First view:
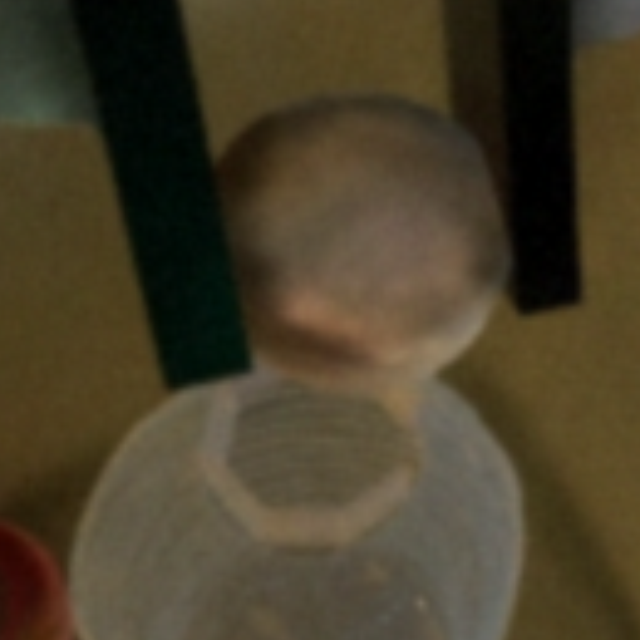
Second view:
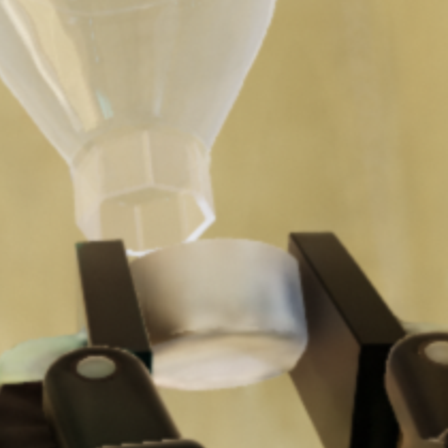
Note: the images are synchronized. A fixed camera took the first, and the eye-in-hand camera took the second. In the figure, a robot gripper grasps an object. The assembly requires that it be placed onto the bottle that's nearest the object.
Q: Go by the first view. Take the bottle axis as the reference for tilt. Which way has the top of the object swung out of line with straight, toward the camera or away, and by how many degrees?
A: Toward the camera, 5.8°

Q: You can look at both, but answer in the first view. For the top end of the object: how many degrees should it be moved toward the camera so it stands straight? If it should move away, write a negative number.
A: -5.8°

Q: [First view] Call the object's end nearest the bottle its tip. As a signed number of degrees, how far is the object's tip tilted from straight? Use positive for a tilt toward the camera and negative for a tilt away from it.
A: -5.8°

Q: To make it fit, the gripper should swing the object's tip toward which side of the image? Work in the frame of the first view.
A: Right

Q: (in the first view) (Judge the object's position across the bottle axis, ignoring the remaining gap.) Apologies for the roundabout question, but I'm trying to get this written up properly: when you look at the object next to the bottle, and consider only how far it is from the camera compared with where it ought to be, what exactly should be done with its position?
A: Move it closer to the camera

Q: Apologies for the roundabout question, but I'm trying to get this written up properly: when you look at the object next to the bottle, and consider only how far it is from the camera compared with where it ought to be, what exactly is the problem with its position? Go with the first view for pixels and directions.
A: It's too far from the camera

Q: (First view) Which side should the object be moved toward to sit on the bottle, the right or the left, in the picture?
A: left

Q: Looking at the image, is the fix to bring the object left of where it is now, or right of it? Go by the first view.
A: The fix is to bring it left.
